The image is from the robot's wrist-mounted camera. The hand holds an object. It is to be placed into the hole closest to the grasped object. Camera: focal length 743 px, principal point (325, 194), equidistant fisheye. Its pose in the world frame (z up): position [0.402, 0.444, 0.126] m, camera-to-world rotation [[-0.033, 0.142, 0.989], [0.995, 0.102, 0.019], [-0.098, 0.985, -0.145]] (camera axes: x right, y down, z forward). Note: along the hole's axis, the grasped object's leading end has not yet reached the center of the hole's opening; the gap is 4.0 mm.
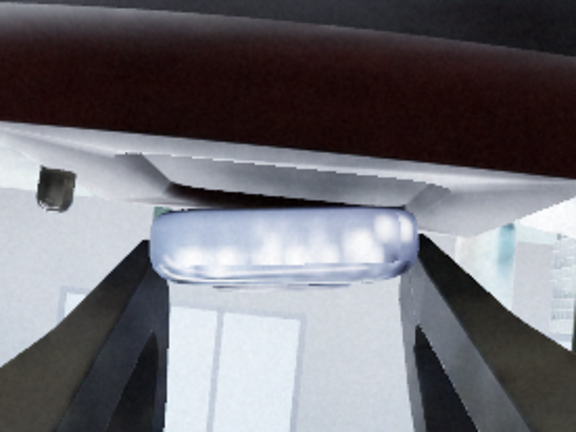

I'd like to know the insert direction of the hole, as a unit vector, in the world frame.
[0.00, 0.00, -1.00]
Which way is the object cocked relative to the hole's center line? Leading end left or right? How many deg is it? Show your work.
Leading end at (281, 219)
10 mm back along its center line: (282, 281)
If it were straight, that would be at (274, 281)
The difference has a component of 7.8 px right
At about 6.22 px/mm, that's 7.8 / 6.22 = 1.3 mm
Its back end leans asin(1.3 / 10) = 7° that way, so its leading end points left
Answer: 7 degrees left
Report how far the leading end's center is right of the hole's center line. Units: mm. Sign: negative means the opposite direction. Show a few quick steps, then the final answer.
Leading end at (281, 219), hole at (283, 195)
Gap along the axis ≈ 4.0 mm
Pushed straight in, it lands at (283, 195)
Its miss has a component of 0.2 px left
Scale that way ≈ 6.16 px/mm
Offset = 0.2 / 6.16 = 0.0 mm
Answer: 0.0
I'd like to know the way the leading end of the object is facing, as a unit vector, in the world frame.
[-0.02, -0.13, -0.99]
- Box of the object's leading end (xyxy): [141, 202, 427, 231]
